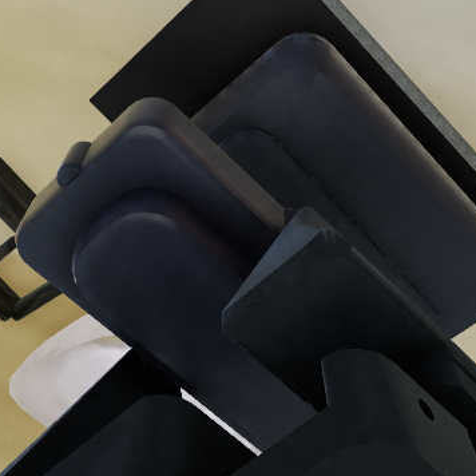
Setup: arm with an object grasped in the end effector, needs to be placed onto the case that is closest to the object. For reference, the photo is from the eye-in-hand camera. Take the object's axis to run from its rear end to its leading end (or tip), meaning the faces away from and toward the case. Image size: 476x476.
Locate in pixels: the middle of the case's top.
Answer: [328, 249]
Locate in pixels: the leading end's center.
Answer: [230, 280]
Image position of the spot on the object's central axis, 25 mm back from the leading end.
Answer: [229, 344]
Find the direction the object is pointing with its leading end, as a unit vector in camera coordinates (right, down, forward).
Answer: [0.01, -0.37, 0.93]
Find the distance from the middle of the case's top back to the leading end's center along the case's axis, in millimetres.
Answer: 44.9 mm
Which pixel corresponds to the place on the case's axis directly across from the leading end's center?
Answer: [332, 331]
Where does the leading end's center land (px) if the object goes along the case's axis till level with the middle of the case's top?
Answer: [245, 208]
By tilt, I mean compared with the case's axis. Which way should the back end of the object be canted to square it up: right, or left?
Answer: It should be canted left.
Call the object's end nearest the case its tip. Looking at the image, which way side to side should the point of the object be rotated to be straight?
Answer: Right
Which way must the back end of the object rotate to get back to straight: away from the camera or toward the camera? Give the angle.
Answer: Toward the camera, 4°
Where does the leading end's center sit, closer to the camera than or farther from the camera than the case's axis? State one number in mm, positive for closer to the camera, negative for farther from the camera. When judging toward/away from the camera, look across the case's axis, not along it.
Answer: 12.1
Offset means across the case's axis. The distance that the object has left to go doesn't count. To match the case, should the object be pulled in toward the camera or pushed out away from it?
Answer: Pushed out
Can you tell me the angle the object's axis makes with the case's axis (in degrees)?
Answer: 7°
